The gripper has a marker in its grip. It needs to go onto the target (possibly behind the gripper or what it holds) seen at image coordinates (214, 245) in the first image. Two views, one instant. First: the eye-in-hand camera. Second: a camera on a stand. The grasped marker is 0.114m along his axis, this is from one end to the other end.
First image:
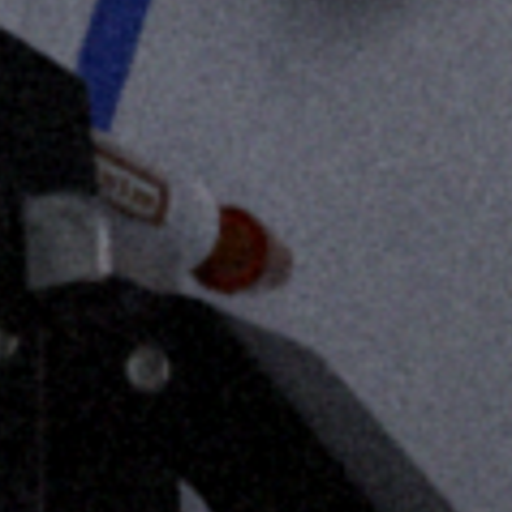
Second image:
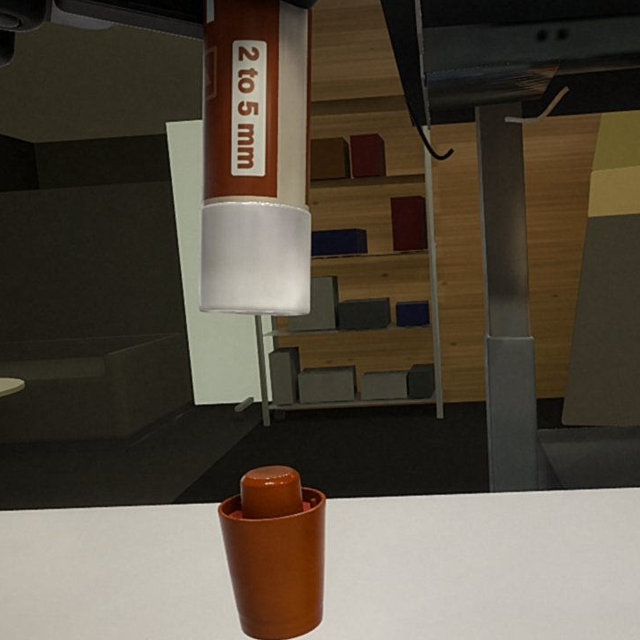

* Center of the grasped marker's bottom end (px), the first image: [176, 226]
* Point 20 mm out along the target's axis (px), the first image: [174, 231]
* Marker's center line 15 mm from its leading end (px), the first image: [133, 205]
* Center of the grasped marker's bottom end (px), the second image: [254, 313]
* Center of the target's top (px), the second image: [269, 472]
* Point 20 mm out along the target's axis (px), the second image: [259, 359]
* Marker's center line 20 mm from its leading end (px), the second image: [256, 191]
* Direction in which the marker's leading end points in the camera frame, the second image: [-0.02, 1.00, 0.03]
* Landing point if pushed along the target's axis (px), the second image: [269, 478]
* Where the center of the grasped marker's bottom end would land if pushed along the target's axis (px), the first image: [233, 247]
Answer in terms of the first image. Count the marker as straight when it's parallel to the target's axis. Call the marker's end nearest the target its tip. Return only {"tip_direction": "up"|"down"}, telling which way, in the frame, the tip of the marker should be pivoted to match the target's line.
{"tip_direction": "up"}
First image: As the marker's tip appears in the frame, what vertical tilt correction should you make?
Tip tilted up
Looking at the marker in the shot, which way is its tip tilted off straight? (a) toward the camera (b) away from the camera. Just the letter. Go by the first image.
a
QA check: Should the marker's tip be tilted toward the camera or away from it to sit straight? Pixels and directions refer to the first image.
The tip should be tilted 7° away from the camera.
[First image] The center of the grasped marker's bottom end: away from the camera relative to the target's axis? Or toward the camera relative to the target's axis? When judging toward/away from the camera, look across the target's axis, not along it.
Toward
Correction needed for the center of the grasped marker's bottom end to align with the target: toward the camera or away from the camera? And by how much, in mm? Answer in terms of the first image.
4 mm away
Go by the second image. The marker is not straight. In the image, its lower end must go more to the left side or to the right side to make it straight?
right
